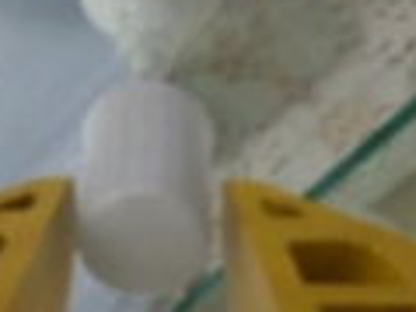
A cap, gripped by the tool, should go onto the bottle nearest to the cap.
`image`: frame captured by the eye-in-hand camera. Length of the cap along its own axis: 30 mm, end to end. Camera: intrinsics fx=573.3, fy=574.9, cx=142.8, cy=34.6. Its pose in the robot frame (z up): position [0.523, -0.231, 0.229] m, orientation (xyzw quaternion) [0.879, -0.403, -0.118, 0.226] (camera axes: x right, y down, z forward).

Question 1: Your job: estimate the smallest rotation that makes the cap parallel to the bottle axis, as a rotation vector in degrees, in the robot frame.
[4, -5, 0]
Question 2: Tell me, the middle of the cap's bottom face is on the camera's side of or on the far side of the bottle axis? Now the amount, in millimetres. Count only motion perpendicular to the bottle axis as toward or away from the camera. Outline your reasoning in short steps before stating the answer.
Leading end at (147, 135), bottle at (148, 75)
Gap along the axis ≈ 23.3 mm
Pushed straight on, it lands at (149, 69)
Its miss has a component of 6.0 px towards the camera
Scale that way ≈ 3.65 px/mm
Offset = 6.0 / 3.65 = 1.6 mm
Answer: Camera's side, 1.6 mm
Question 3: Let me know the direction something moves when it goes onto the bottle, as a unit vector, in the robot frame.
[0.00, 0.00, -1.00]
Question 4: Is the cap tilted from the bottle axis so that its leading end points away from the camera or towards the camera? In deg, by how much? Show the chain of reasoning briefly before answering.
Leading end at (147, 135)
30 mm back along its center line: (144, 248)
If it were straight, that would be at (143, 265)
The difference has a component of 16.5 px towards the camera
At about 4.62 px/mm, that's 16.5 / 4.62 = 3.6 mm
Its tail end leans asin(3.6 / 30) = 7° that way, so its leading end points away from the camera
Answer: Away, 7 degrees
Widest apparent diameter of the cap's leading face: 127 px
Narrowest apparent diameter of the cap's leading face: 109 px
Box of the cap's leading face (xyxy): [84, 78, 211, 187]
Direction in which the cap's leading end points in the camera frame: [0.02, -0.39, 0.92]
